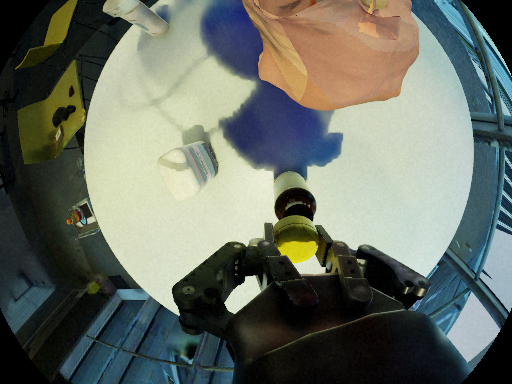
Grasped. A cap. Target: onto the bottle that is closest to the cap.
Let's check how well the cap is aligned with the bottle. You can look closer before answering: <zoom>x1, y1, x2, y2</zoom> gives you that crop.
<zoom>230, 190, 330, 290</zoom>
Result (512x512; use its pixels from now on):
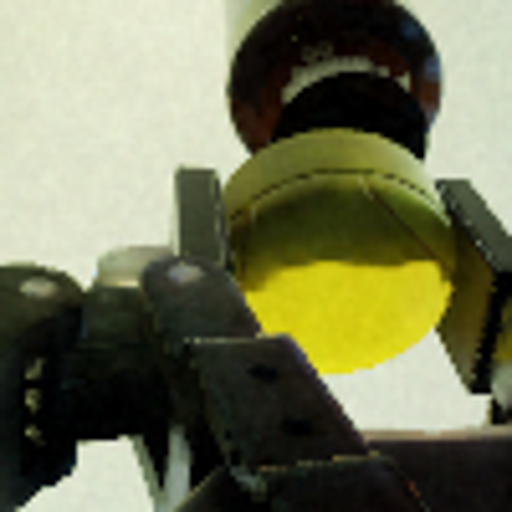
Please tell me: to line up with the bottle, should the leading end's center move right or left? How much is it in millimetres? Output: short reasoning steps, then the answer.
Leading end at (325,227), bottle at (350,144)
Gap along the axis ≈ 33.7 mm
Pushed straight on, it lands at (308,137)
Its miss has a component of 39.6 px left
Scale that way ≈ 5.0 px/mm
Offset = 39.6 / 5.0 = 7.9 mm
Answer: right, 7.9 mm
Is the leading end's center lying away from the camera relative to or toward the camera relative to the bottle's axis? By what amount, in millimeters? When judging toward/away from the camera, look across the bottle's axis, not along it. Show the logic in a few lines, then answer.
Leading end at (325,227), bottle at (350,144)
Gap along the axis ≈ 33.7 mm
Pushed straight on, it lands at (308,137)
Its miss has a component of 17.4 px toward the camera
Scale that way ≈ 4.41 px/mm
Offset = 17.4 / 4.41 = 3.9 mm
Answer: toward, 3.9 mm
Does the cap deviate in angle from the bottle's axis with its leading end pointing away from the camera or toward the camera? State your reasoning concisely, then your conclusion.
Leading end at (325,227)
10 mm back along its center line: (332,265)
If it were straight, that would be at (331,259)
The difference has a component of 6.0 px away from the camera
At about 5.06 px/mm, that's 6.0 / 5.06 = 1.2 mm
Its back end leans asin(1.2 / 10) = 7° that way, so its leading end points toward the camera
Answer: toward
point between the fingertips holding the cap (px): (317,224)
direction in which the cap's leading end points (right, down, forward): [0.05, -0.44, 0.90]
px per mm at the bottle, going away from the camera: 4.4
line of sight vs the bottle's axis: 28°
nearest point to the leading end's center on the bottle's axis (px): (374,235)
